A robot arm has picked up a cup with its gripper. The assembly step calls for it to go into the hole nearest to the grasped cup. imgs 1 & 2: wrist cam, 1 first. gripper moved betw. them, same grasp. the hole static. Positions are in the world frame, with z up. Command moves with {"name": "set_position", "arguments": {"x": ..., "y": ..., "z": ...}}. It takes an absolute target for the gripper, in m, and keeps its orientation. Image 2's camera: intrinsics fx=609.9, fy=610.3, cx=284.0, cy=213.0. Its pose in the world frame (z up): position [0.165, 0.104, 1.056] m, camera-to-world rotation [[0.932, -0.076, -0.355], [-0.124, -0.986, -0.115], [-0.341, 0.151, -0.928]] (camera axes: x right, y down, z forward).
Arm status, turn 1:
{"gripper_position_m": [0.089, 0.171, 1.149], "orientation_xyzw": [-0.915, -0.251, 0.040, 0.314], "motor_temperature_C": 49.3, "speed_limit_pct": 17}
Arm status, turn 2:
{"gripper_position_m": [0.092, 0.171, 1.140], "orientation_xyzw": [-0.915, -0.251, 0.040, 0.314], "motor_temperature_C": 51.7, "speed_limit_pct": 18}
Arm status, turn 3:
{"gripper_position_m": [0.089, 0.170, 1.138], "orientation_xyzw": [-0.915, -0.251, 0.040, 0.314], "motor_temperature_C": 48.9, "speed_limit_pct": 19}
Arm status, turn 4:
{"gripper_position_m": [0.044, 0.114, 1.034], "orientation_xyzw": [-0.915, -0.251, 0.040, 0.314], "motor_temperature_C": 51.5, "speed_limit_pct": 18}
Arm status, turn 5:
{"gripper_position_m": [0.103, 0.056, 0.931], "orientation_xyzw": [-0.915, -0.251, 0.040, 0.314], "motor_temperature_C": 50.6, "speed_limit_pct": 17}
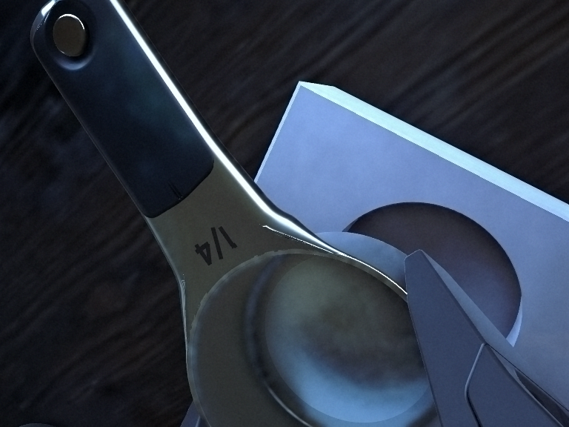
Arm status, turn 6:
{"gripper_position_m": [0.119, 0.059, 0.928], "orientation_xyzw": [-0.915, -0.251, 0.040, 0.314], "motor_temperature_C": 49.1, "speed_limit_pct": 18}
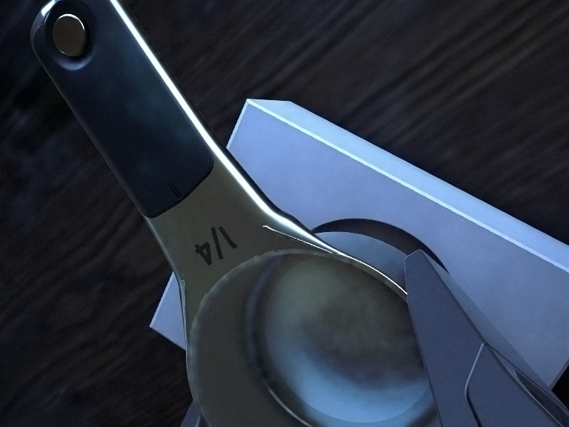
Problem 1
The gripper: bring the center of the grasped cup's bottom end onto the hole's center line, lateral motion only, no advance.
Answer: {"name": "set_position", "arguments": {"x": 0.115, "y": 0.055, "z": 0.928}}
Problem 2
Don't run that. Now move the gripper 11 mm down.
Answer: {"name": "set_position", "arguments": {"x": 0.119, "y": 0.059, "z": 0.917}}
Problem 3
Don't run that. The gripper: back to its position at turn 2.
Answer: {"name": "set_position", "arguments": {"x": 0.092, "y": 0.171, "z": 1.140}}
